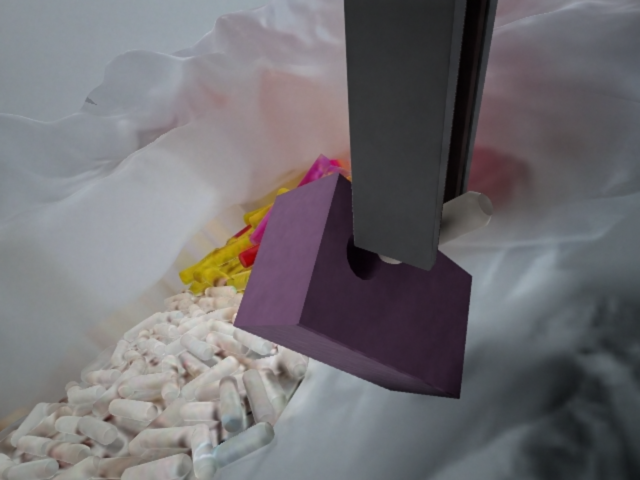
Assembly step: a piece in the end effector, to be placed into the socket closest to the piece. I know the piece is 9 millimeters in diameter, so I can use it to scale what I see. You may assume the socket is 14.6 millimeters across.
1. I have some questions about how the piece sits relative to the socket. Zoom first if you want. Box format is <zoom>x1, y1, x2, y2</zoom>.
<zoom>260, 170, 470, 380</zoom>
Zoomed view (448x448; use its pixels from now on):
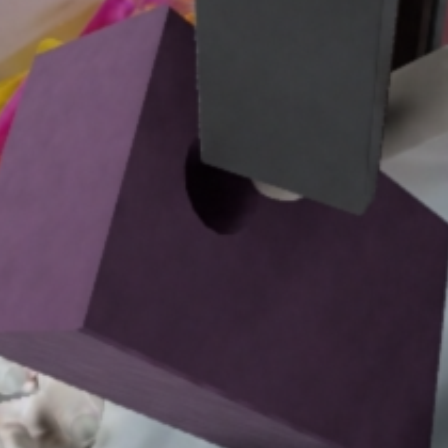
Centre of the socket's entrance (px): (223, 180)
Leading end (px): (265, 173)
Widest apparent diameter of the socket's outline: 109 px
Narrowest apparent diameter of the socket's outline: 72 px
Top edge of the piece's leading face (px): (255, 145)
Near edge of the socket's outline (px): (185, 187)
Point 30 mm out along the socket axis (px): (423, 144)
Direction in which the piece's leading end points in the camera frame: [-0.56, 0.33, 0.76]
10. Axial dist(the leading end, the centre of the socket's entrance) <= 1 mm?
No
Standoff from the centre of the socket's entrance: 7.0 mm
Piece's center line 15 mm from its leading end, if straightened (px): (364, 155)
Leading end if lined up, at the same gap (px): (263, 173)
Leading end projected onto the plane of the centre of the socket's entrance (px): (225, 180)
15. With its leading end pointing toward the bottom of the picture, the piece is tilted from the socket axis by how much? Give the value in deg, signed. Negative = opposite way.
+11
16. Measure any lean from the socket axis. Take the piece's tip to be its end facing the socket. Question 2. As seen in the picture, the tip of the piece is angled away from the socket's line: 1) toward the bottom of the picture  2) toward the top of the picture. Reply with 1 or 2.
1
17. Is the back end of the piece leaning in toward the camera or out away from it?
toward
